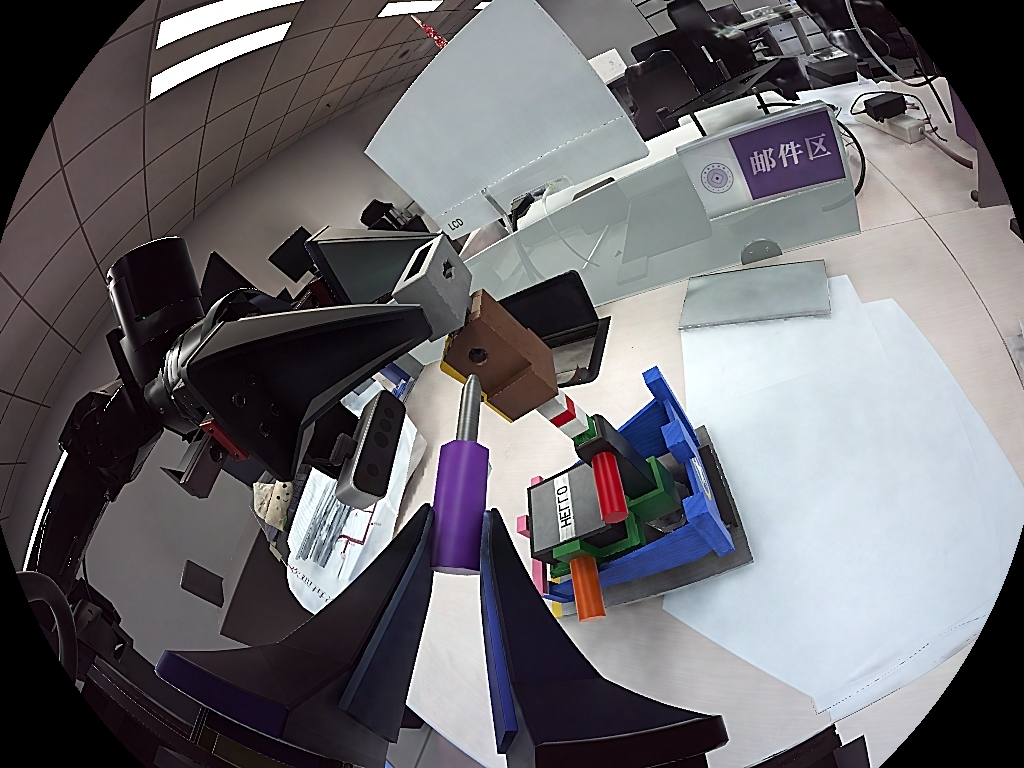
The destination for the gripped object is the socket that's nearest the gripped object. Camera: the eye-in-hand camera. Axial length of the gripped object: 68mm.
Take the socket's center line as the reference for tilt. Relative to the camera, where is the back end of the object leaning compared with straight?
Away from the camera

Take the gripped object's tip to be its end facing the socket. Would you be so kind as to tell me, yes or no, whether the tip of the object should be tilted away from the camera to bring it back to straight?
Yes

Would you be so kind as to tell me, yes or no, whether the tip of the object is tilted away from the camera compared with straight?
No

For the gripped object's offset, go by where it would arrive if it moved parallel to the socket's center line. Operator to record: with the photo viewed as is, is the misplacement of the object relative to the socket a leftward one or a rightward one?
Leftward

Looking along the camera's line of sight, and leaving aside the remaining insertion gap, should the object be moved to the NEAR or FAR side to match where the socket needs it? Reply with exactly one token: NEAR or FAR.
FAR

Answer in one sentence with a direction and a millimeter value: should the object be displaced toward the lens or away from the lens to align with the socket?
It should be displaced 4.5 mm away from the lens.
